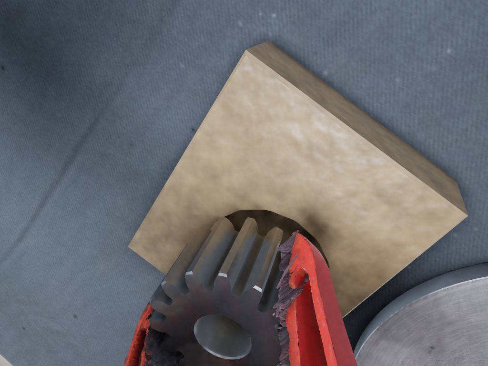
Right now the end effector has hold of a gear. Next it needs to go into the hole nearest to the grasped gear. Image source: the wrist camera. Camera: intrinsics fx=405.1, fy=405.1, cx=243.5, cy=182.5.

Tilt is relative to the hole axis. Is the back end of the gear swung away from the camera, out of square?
Yes
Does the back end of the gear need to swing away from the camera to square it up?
No
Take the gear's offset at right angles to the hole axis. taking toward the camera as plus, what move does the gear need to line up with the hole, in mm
-3.2 mm
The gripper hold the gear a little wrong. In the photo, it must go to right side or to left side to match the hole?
Right side
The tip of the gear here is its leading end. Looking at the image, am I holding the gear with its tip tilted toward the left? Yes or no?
Yes
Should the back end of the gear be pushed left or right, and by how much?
Left, 3°
